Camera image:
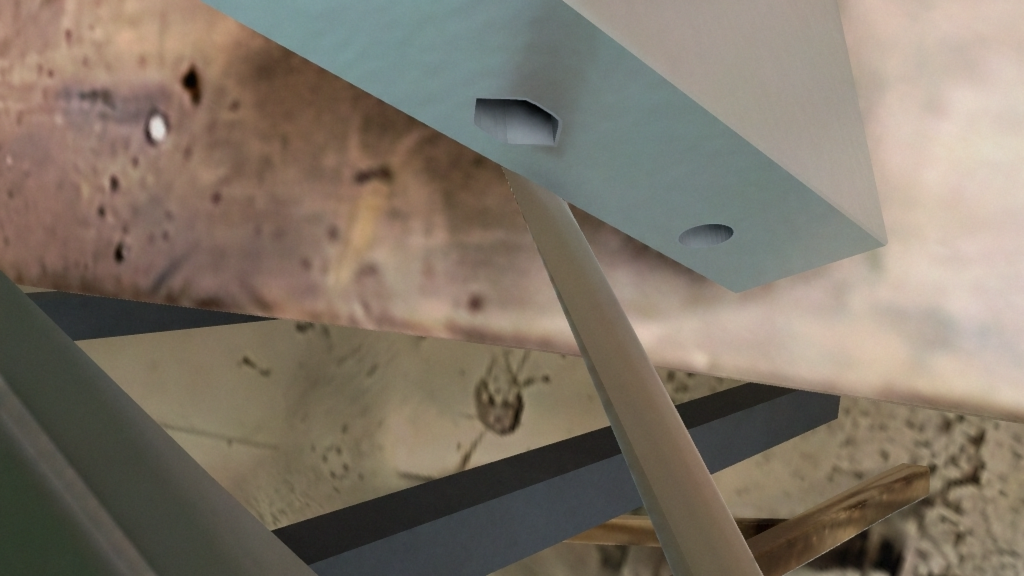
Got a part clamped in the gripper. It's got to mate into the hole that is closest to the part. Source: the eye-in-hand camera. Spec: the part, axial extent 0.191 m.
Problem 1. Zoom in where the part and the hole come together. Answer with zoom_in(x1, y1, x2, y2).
zoom_in(220, 0, 790, 570)
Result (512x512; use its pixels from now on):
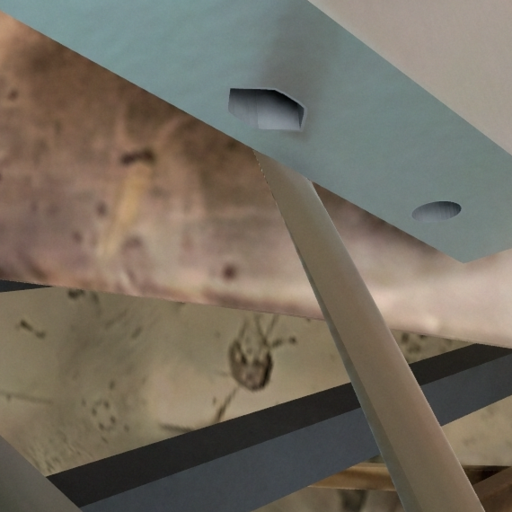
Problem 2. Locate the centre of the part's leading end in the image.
[282, 165]
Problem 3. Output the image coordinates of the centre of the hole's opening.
[266, 109]
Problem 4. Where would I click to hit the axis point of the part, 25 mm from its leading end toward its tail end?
[344, 296]
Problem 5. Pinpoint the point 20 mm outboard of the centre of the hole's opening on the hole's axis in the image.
[277, 242]
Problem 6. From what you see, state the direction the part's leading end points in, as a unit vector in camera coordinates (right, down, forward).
[-0.31, -0.74, 0.60]
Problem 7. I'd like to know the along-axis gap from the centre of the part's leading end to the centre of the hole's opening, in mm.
3.8
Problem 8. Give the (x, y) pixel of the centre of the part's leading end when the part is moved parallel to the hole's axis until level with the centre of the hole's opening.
[280, 142]
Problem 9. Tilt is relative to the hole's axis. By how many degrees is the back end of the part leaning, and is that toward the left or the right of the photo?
14.9°, toward the right.
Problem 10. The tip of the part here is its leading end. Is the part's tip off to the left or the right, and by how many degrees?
The left, 14.9°
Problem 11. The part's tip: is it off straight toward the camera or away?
Away, by 15.5°.
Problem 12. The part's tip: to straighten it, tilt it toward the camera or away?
Toward, by 15.5°.
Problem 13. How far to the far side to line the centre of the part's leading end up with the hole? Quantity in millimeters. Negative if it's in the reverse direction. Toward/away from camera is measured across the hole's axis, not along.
-9.8
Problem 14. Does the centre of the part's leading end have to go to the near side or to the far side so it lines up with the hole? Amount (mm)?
9.8 mm to the near side
